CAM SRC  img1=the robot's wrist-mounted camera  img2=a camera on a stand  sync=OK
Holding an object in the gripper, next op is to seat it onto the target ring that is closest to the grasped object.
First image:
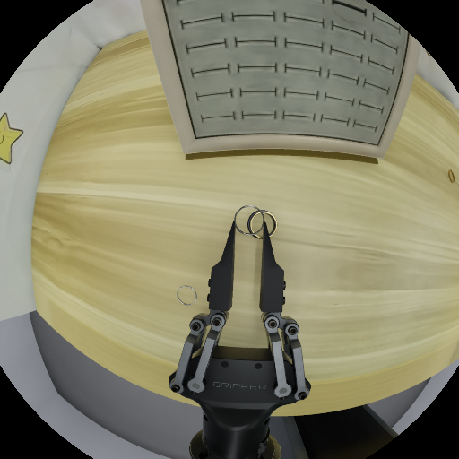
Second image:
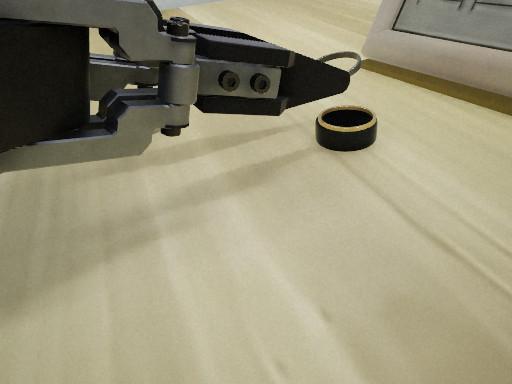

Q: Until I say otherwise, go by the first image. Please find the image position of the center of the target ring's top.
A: [264, 224]
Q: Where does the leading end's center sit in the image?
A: [249, 220]
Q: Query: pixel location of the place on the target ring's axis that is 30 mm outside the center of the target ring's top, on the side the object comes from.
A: [268, 222]
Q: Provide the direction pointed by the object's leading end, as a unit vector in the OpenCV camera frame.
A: [0.11, -0.22, 0.97]
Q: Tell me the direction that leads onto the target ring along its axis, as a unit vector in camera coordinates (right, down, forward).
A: [0.09, 0.02, 1.00]
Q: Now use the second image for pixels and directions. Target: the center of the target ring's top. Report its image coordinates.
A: [346, 115]
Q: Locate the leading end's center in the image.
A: [333, 70]
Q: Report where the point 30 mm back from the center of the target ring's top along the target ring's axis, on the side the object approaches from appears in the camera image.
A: [348, 32]
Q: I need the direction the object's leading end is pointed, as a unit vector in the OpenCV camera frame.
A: [0.31, 0.74, 0.59]
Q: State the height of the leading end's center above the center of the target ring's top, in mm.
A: 14.0 mm
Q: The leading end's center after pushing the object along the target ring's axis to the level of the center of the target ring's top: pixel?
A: [333, 105]
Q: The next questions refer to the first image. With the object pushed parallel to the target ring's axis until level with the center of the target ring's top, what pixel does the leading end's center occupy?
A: [249, 221]
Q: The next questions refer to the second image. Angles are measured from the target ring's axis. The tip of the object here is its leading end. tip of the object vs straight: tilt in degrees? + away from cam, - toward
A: +8°
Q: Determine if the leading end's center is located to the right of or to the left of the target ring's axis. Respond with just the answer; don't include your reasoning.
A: Left
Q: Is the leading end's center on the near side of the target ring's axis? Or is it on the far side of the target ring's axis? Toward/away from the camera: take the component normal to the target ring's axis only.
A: Far side
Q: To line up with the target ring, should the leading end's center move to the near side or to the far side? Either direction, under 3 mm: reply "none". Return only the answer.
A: Near side
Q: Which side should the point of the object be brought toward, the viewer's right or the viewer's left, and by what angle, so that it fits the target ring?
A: The viewer's left, 12°
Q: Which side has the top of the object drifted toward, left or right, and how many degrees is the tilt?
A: Left, 12°
